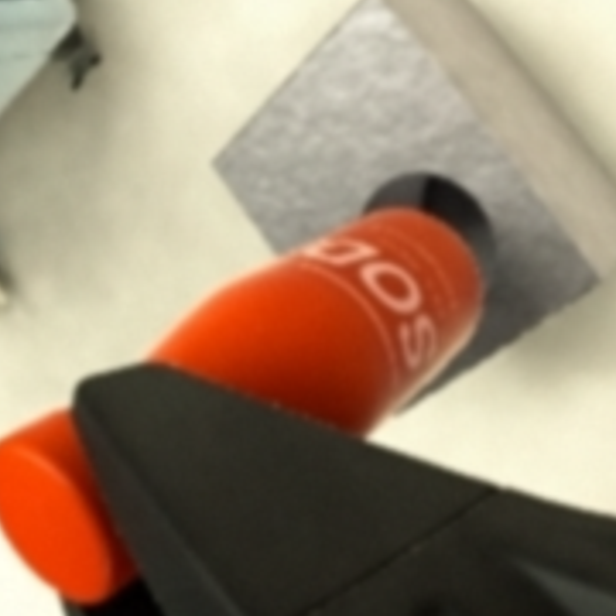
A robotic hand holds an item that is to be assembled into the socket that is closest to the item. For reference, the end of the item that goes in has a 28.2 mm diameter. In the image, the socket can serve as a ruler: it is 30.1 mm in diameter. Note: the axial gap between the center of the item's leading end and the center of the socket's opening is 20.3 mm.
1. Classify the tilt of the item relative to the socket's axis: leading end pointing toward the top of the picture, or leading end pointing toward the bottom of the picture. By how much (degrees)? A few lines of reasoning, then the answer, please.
Leading end at [410, 285]
50 mm back along its center line: [234, 410]
If it were straight, that would be at [236, 407]
The difference has a component of 2.8 px toward the bottom of the picture
At about 7.05 px/mm, that's 2.8 / 7.05 = 0.4 mm
Its rear end leans asin(0.4 / 50) = 0° that way
Final answer: 0 deg
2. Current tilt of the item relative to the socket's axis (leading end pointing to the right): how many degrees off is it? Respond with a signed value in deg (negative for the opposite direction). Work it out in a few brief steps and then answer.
Leading end at [410, 285]
50 mm back along its center line: [234, 410]
If it were straight, that would be at [236, 407]
The difference has a component of 2.0 px to the left
At about 6.93 px/mm, that's 2.0 / 6.93 = 0.3 mm
Its rear end leans asin(0.3 / 50) = 0° that way
Final answer: 0
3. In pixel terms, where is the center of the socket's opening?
[424, 246]
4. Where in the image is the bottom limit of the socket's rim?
[421, 316]
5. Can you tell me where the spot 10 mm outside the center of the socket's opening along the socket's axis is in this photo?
[403, 260]
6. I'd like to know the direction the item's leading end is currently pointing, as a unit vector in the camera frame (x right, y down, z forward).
[0.53, -0.20, 0.82]
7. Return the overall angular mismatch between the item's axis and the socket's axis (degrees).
1 deg
